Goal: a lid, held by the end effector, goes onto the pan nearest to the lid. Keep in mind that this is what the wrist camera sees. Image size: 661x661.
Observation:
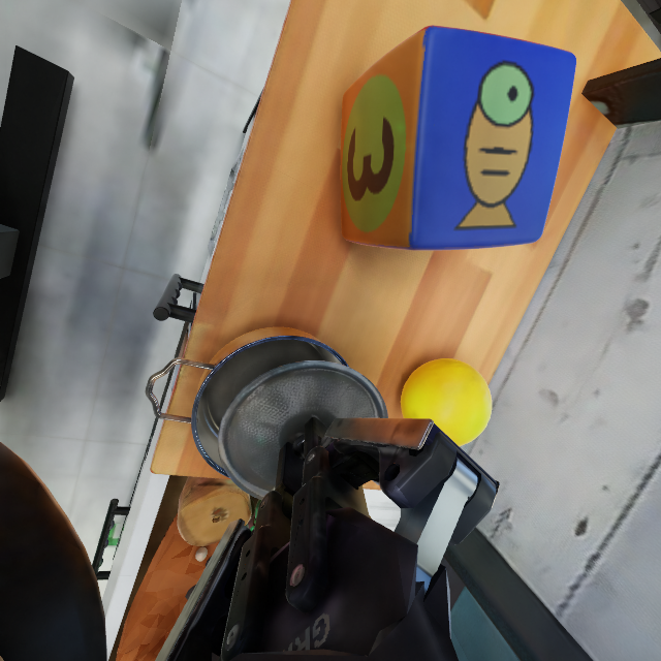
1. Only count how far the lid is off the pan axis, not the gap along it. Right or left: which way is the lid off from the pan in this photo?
It's off to the right.
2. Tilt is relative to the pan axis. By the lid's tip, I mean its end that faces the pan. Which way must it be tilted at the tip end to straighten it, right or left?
left
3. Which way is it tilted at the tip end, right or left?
right
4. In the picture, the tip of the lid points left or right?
right
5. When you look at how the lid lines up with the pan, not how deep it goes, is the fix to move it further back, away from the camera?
No
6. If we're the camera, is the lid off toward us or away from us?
away from us
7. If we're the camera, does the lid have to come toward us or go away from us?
toward us
